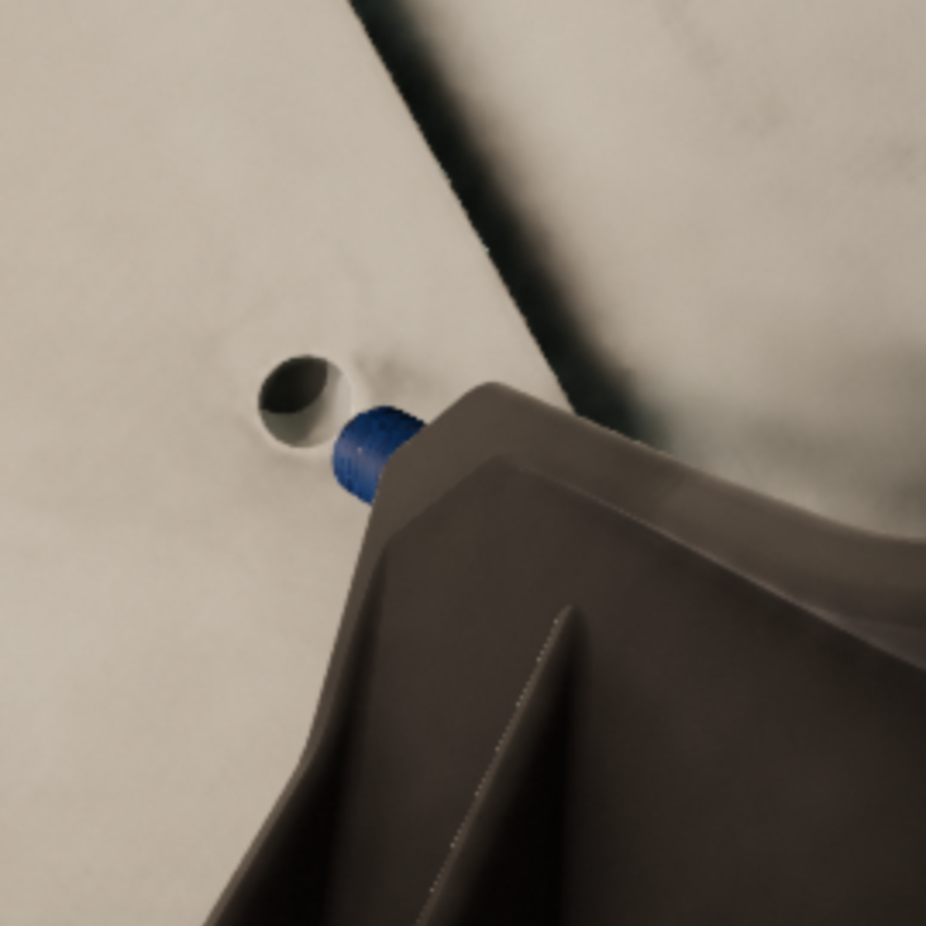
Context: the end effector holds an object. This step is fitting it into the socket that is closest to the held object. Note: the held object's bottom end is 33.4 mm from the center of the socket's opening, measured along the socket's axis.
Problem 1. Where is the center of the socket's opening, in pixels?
[306, 402]
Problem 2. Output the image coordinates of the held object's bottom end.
[376, 451]
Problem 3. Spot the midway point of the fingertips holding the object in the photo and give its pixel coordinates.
[518, 460]
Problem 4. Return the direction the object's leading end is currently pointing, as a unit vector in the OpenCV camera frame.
[-0.45, -0.20, 0.87]
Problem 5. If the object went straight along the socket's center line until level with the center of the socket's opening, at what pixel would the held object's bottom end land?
[309, 365]
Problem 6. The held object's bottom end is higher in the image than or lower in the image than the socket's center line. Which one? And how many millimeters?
higher, 3.6 mm
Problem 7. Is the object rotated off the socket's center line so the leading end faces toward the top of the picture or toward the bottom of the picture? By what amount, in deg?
Unclear from this view: probably between 23 degrees up and 12 degrees down. I'd look again from closer, or from another side.
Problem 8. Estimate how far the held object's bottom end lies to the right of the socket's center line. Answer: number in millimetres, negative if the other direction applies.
0.3
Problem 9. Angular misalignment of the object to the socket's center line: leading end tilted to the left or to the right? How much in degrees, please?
Unclear from this view: probably between 21 degrees left and 13 degrees right. A closer look or another angle would help.
